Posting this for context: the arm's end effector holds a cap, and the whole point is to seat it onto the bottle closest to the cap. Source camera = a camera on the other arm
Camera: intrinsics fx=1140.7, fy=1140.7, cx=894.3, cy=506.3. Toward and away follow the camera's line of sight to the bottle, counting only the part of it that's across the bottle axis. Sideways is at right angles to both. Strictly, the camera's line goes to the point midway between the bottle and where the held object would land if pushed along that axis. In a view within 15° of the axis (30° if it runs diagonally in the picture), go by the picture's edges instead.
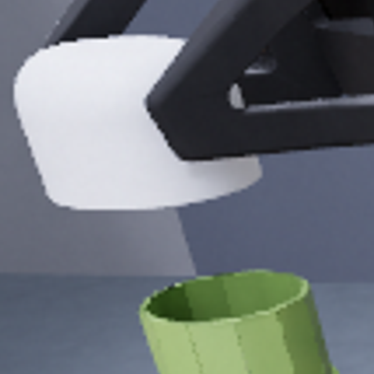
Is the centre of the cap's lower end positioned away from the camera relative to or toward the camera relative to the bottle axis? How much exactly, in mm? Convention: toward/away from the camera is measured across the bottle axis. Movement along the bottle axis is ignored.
Unclear from this view: probably between 1 mm toward and 11 mm away. A closer look or another angle would help.
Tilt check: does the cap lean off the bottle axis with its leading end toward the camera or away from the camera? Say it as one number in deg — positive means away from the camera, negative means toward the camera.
0
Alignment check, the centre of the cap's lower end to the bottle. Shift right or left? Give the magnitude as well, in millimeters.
right, 7 mm
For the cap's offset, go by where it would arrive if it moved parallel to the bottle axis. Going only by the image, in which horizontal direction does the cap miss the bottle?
Leftward
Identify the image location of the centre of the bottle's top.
(226, 296)
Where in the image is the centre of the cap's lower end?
(159, 183)
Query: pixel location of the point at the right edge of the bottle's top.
(309, 283)
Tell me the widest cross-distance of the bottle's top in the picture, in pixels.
171 px
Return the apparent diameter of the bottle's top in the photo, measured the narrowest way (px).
48 px
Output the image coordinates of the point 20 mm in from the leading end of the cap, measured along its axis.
(130, 94)
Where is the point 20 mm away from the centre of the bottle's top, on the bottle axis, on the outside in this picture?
(201, 215)
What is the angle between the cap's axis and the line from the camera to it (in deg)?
77 degrees
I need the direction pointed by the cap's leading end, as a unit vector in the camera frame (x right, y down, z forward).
[-0.01, 0.86, 0.51]
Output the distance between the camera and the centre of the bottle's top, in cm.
32.9 cm
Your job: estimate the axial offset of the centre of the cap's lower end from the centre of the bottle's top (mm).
27 mm
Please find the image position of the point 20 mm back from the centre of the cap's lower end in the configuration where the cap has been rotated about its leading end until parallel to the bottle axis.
(130, 94)
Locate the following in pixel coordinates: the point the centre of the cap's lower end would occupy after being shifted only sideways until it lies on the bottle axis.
(192, 185)
